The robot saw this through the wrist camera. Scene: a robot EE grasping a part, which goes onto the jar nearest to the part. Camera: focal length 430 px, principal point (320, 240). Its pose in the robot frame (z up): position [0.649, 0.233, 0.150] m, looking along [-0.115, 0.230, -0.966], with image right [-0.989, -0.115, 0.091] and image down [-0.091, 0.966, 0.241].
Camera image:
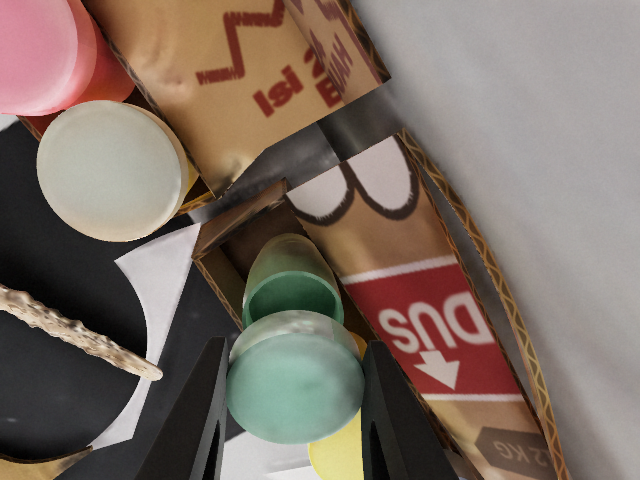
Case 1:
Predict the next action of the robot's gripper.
Swing the part's rear end 7.9° to the near side, pivoting on its leading end. Shift the part 8 mm to the near side. Then guide it straight on.
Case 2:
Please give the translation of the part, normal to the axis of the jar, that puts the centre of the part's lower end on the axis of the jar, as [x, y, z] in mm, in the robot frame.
[0.9, -7.9, 0.0]
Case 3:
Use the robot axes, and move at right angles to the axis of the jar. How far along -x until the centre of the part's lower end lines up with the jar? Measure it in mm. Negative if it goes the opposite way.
-1
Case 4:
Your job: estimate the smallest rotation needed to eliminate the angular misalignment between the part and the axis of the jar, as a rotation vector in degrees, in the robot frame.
[8, 0, 0]
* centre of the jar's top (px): (293, 319)
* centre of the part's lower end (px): (295, 366)
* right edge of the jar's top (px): (344, 315)
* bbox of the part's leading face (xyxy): [229, 309, 360, 416]
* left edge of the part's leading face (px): (229, 371)
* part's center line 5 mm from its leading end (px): (295, 380)
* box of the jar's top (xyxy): [241, 270, 343, 365]
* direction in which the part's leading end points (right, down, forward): [-0.07, -0.37, 0.93]
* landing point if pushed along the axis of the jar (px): (294, 348)
